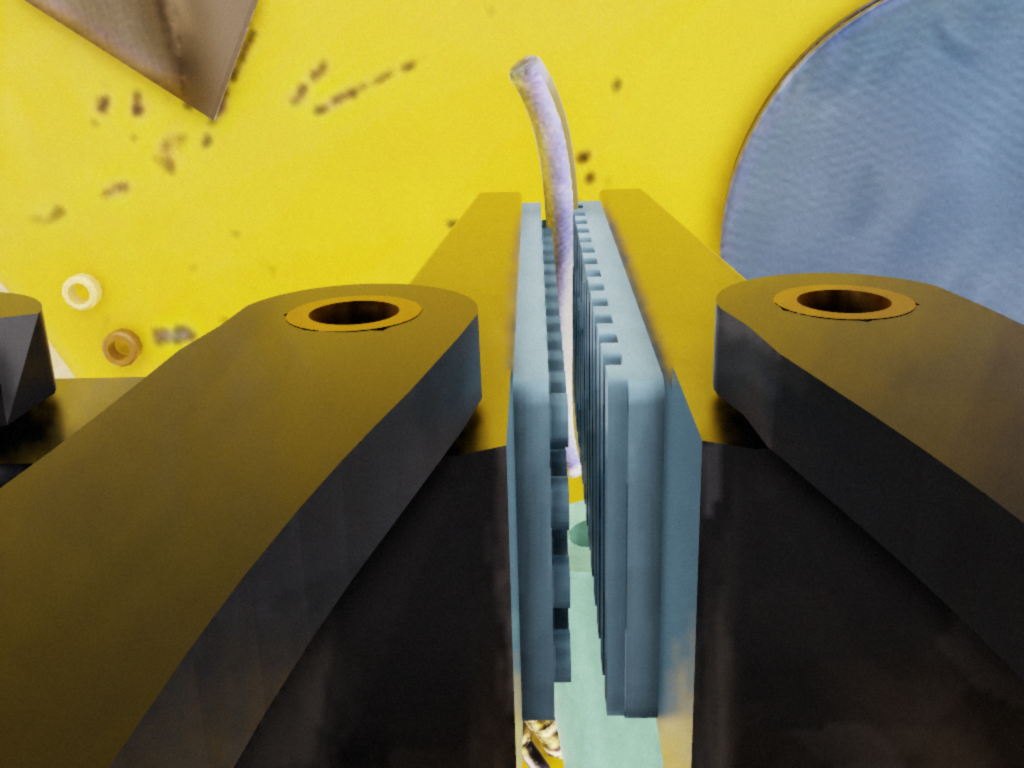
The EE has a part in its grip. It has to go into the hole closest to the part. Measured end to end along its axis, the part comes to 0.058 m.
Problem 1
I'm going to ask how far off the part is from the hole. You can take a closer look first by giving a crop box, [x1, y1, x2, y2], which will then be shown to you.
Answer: [420, 250, 820, 650]
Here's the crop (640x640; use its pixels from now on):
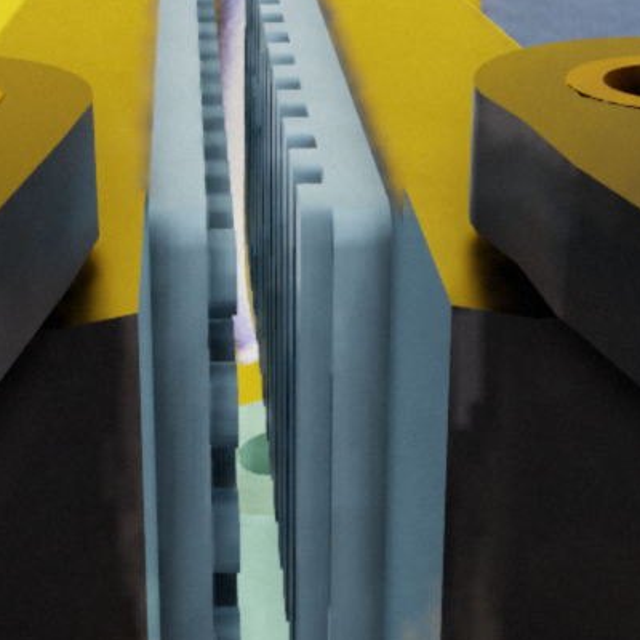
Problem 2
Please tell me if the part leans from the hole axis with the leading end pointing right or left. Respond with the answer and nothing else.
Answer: left
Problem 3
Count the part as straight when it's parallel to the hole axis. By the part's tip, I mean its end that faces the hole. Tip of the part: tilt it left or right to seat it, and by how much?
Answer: Right by 4°
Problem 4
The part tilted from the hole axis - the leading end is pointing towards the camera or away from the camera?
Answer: away
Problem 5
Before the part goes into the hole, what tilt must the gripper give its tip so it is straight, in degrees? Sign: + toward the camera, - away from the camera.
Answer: +26°
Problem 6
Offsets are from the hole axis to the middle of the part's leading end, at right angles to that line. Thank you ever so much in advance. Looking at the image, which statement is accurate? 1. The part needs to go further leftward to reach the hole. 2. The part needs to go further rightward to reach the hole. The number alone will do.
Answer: 2
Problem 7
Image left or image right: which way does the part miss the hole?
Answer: Image left
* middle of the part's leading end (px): (245,353)
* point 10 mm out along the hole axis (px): (274,340)
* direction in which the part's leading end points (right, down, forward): [0.08, 0.70, 0.71]
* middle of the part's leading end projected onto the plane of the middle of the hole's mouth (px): (261,454)
